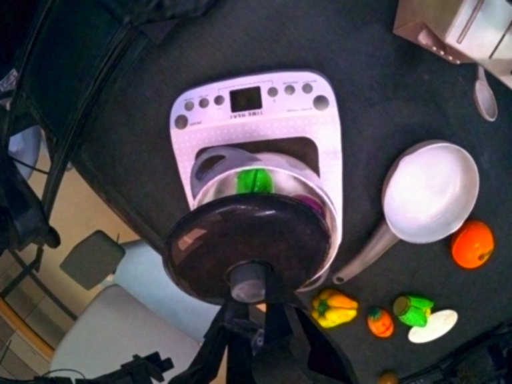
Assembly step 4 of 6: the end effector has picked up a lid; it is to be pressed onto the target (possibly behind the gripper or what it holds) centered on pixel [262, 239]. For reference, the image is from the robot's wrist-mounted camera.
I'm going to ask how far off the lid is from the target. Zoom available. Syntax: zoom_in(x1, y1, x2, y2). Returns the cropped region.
zoom_in(130, 74, 440, 384)
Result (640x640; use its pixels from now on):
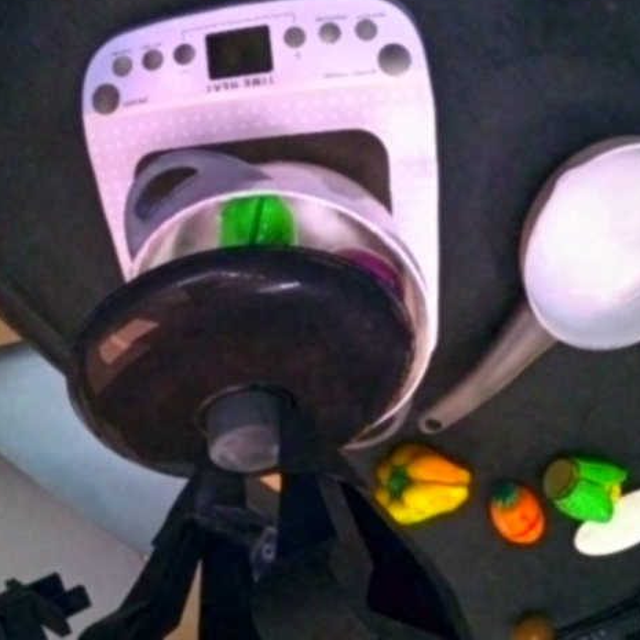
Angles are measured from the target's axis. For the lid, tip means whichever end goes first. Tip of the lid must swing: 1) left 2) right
2
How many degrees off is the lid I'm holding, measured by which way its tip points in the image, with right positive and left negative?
-20°
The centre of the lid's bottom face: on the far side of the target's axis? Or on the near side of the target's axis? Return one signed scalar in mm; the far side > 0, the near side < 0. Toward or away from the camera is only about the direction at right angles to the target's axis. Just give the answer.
1.7
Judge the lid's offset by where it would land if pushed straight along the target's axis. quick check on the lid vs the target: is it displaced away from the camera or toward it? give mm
away from the camera, 1.7 mm
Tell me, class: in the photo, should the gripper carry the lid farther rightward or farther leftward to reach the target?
It should carry it farther rightward.
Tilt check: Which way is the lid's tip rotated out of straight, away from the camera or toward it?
The tip is rotated 7° toward the camera.
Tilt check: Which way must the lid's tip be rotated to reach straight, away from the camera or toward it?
The tip must be rotated 7° away from the camera.
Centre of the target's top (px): [272, 341]
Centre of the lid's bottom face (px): [244, 383]
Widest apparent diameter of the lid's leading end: 344 px
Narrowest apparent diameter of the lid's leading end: 222 px
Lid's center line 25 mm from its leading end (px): [256, 447]
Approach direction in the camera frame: [0.16, -0.43, 0.89]
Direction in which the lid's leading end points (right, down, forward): [-0.15, -0.58, 0.80]
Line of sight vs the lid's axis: 52°
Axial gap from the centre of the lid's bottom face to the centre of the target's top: 23.8 mm
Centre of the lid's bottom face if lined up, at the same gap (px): [262, 384]
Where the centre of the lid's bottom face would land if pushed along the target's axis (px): [257, 341]
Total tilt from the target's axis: 21°
